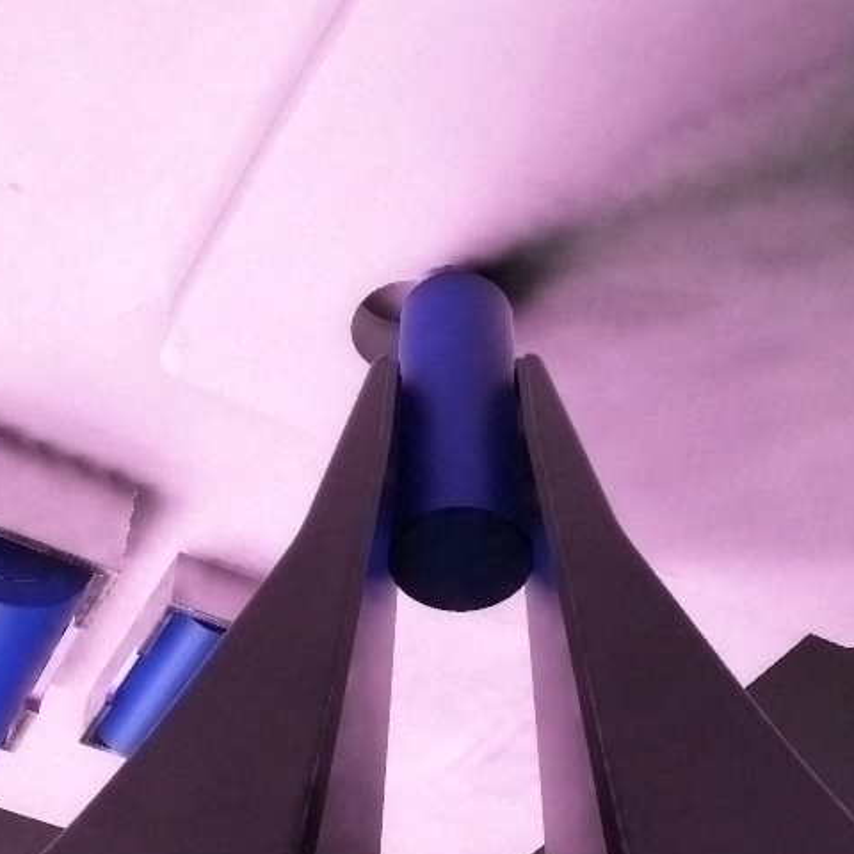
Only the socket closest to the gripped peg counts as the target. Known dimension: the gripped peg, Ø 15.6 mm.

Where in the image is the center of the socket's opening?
[410, 330]
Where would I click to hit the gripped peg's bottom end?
[456, 317]
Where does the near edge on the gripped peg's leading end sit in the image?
[452, 269]
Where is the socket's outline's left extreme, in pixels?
[351, 335]
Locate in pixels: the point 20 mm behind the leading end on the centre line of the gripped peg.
[458, 402]
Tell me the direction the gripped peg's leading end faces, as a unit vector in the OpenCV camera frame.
[0.05, -0.59, 0.81]
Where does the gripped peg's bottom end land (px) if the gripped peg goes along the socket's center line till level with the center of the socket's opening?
[455, 307]
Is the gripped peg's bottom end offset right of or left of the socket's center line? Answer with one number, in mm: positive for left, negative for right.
-6.6
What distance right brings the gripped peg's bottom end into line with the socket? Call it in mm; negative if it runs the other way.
-6.6
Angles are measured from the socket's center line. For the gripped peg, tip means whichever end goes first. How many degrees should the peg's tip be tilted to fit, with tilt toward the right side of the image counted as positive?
-3°
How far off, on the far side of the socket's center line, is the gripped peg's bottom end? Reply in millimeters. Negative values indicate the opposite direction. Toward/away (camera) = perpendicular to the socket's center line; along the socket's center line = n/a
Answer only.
-3.3
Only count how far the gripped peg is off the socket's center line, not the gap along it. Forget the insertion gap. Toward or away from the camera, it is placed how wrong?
Too much toward the camera
